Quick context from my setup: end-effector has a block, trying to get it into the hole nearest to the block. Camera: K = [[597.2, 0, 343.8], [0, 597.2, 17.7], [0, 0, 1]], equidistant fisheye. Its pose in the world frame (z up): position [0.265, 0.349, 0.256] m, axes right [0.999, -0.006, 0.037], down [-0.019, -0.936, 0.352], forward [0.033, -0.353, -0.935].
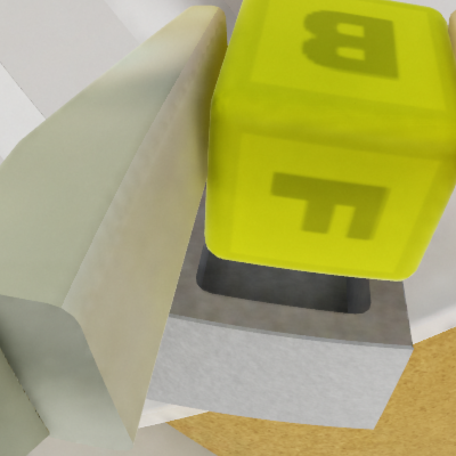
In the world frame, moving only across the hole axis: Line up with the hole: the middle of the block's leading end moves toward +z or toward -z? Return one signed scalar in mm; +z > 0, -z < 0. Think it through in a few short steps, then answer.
Move to the right ≈ -3.2 mm, along [0.97, -0.21, 0.12]
Move further from the camera ≈ 17.2 mm, along [0.12, -0.03, -0.99]
z: -3.2 × 0.12 + 17.2 × -0.99 = -17.4 mm
Final answer: -17.4

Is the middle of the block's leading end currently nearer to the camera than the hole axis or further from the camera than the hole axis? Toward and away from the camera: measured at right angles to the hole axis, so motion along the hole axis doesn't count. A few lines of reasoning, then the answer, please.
Leading end at [313, 201], hole at [287, 245]
Gap along the axis ≈ 27.7 mm
Pushed straight in, it lands at [289, 302]
Its miss has a component of 54.8 px nearer to the camera
Scale that way ≈ 3.18 px/mm
Offset = 54.8 / 3.18 = 17.2 mm
Final answer: nearer

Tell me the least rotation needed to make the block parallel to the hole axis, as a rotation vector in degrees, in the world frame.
[-10, 2, -2]

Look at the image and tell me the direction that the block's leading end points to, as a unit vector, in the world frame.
[-0.18, -0.97, -0.18]

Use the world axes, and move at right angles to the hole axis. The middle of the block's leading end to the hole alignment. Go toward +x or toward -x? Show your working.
Move to the right ≈ -3.2 mm, along [0.97, -0.21, 0.12]
Move further from the camera ≈ 17.2 mm, along [0.12, -0.03, -0.99]
x: -3.2 × 0.97 + 17.2 × 0.12 = -1.0 mm
Final answer: -x

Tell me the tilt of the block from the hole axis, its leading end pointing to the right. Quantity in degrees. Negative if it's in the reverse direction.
1

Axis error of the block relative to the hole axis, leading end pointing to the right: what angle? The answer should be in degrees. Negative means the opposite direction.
1

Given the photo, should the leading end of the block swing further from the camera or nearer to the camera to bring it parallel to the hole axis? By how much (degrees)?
nearer, 11°

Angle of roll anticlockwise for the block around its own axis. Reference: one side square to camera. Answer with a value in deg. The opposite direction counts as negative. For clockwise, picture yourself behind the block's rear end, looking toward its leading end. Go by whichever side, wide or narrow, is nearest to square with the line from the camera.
7

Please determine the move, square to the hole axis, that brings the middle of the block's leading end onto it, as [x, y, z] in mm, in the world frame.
[-1.1, 0.2, -17.5]

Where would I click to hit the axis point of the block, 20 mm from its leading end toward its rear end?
[333, 117]

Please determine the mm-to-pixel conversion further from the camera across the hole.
2.9

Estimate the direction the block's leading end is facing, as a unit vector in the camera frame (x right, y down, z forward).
[-0.18, 0.84, 0.51]

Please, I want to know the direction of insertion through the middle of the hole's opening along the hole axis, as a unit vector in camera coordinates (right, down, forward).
[-0.21, 0.92, 0.34]

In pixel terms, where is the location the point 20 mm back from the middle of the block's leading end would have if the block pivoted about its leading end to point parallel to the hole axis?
[336, 105]
